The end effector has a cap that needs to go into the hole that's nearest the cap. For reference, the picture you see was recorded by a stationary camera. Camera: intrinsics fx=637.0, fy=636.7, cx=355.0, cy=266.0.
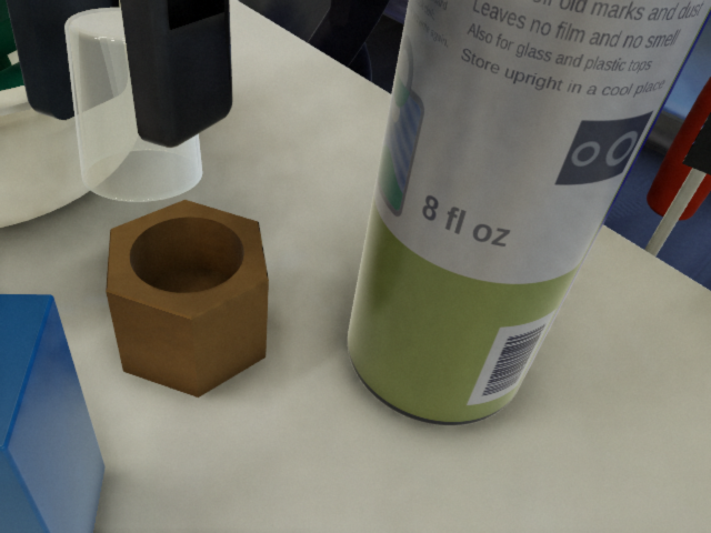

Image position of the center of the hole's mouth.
(187, 252)

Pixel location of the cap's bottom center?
(143, 173)

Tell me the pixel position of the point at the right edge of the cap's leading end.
(202, 171)

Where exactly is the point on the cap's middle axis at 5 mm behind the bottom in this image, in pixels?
(141, 152)

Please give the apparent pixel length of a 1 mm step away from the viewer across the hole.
2.7

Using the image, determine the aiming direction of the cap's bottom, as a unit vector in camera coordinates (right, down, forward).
[-0.09, 0.82, 0.57]

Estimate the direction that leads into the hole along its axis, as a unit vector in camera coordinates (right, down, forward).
[-0.12, 0.72, 0.69]

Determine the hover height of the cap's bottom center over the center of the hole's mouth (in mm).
27 mm

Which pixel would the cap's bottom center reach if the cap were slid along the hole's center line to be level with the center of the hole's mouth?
(155, 264)

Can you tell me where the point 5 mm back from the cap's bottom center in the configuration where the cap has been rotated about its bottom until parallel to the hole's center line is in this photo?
(141, 154)

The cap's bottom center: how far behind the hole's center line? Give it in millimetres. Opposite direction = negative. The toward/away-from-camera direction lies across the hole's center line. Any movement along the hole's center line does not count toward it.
-3

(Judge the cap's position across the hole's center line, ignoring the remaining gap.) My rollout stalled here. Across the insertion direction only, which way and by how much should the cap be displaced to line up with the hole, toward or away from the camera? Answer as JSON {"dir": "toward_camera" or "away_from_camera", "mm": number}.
{"dir": "away_from_camera", "mm": 3}

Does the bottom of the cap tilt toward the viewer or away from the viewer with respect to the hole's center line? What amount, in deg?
toward, 9 deg

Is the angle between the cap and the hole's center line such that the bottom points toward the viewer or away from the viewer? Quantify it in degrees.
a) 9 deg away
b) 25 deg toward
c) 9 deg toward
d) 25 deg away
c
